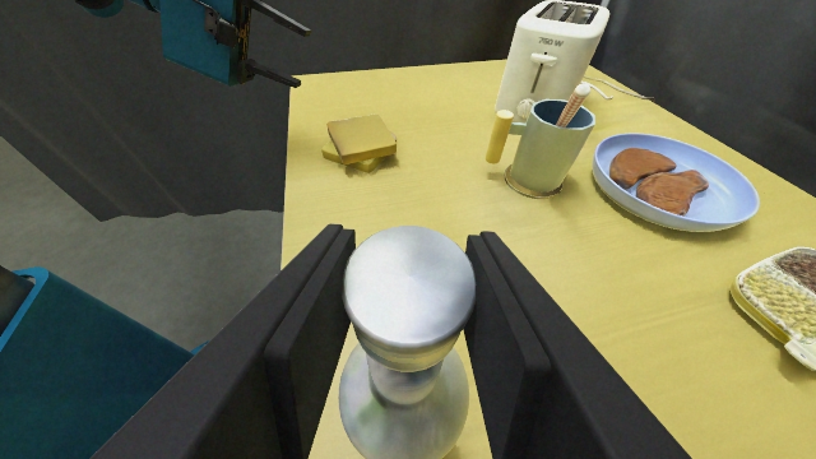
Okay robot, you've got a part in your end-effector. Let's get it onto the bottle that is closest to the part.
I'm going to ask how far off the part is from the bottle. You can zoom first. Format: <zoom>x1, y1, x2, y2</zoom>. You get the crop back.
<zoom>320, 240, 500, 420</zoom>
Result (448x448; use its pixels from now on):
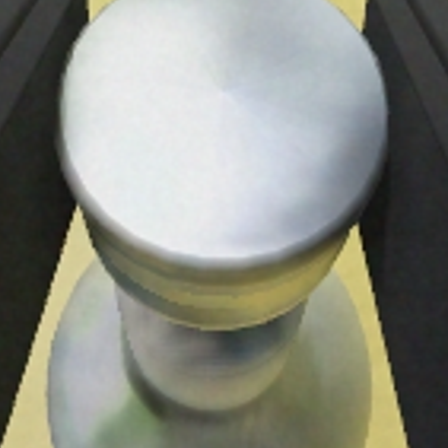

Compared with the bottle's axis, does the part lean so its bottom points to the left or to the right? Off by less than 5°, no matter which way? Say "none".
none

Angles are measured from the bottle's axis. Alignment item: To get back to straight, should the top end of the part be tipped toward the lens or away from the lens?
The top end should be tipped 4° away from the lens.

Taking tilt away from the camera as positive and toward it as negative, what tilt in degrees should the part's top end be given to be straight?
+4°

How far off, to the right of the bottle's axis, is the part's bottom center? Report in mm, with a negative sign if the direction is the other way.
0

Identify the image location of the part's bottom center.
(217,186)

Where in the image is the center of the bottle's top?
(212,266)

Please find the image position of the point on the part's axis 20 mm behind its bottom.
(222,103)

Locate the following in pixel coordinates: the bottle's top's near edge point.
(208,378)

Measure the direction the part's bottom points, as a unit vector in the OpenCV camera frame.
[-0.02, 0.60, 0.80]

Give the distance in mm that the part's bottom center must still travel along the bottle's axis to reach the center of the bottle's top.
26 mm

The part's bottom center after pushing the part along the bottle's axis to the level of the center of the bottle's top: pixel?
(215,267)

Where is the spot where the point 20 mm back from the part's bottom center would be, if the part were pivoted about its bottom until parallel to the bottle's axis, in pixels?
(221,90)
